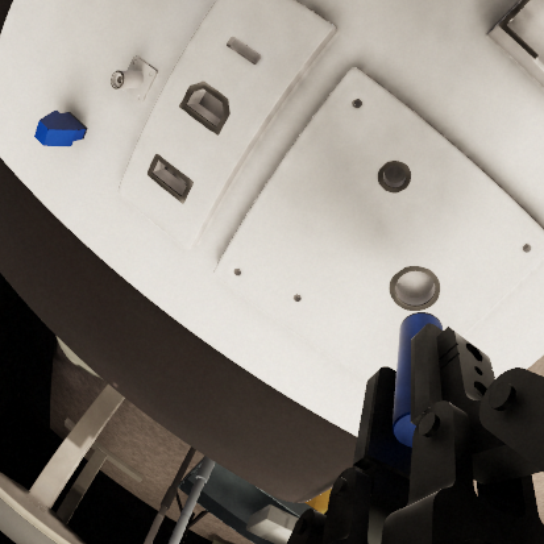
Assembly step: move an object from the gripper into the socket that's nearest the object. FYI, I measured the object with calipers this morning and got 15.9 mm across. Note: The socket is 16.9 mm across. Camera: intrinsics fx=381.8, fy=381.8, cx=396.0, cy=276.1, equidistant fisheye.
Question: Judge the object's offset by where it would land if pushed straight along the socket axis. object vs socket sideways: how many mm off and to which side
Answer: 1.7 mm, right

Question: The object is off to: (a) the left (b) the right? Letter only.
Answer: b

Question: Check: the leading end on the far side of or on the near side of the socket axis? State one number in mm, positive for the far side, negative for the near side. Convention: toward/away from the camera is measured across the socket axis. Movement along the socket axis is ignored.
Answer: 2.3

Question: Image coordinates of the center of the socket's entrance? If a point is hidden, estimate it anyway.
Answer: (415, 289)

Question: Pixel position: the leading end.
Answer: (421, 329)

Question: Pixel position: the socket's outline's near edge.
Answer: (414, 271)

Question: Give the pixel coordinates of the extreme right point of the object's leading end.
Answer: (442, 329)

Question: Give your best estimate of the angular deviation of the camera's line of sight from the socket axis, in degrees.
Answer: 27°

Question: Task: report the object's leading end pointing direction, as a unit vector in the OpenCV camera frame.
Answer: [0.05, -0.44, 0.90]

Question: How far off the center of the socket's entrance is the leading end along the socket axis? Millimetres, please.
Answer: 28.3 mm

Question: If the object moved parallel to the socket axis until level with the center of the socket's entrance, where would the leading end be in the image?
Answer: (419, 293)

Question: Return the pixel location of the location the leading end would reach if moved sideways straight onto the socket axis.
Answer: (416, 324)

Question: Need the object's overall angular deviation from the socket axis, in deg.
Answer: 1°
